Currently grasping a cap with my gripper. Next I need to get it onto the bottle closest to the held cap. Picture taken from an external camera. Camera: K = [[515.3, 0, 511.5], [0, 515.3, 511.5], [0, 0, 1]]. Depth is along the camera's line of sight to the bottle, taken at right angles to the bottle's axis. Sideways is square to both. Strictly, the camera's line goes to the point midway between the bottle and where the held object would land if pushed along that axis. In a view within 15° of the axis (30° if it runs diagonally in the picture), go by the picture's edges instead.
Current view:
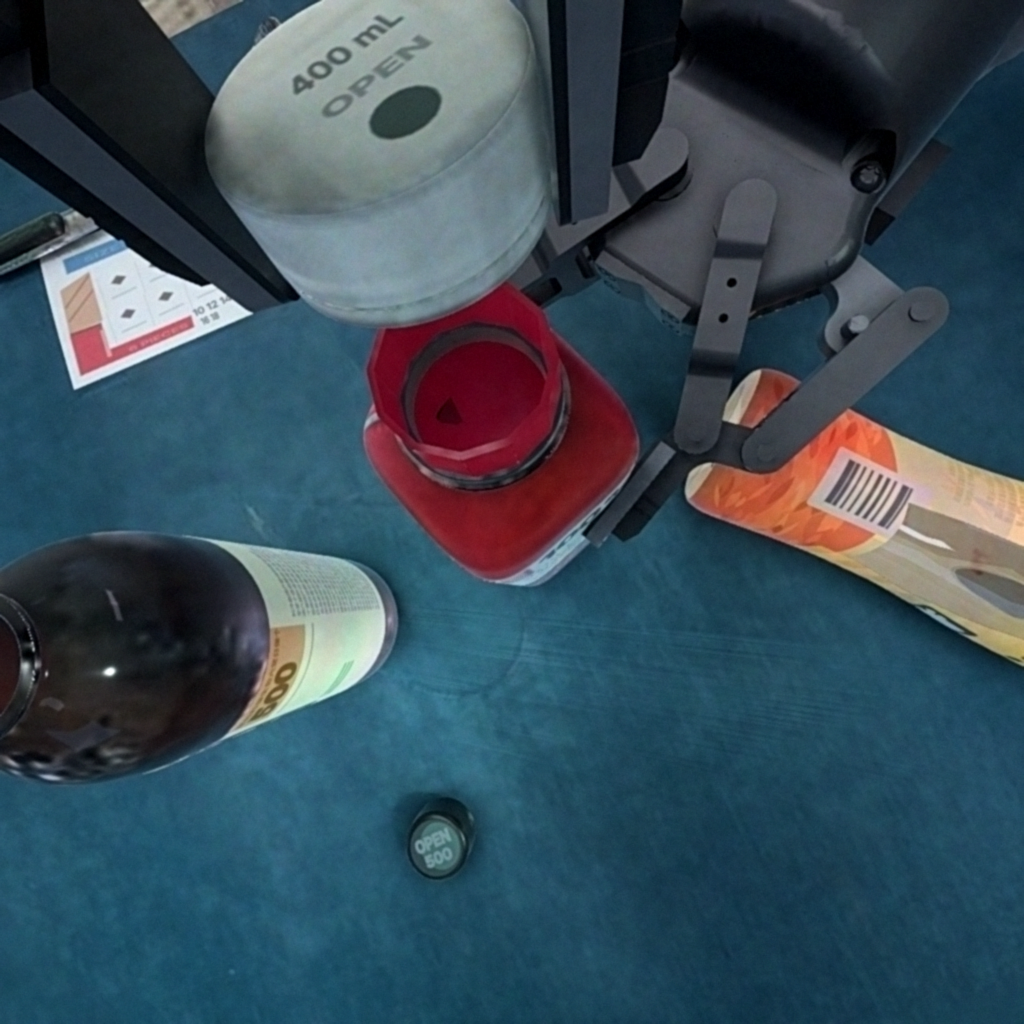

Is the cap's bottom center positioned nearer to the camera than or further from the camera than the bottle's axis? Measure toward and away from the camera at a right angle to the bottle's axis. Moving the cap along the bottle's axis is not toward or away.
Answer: Further
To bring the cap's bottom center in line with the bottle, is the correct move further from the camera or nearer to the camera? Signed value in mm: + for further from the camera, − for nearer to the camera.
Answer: -14
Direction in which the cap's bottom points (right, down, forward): [0.18, 0.33, 0.92]
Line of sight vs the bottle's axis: 27°
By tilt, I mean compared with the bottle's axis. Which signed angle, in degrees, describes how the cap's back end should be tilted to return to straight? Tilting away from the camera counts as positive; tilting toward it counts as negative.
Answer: -12°
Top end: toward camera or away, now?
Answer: away
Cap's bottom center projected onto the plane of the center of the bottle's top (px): [446, 291]
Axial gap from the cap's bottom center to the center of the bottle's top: 20 mm
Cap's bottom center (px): [413, 214]
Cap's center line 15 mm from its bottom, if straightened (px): [374, 122]
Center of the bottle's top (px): [460, 364]
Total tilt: 12°
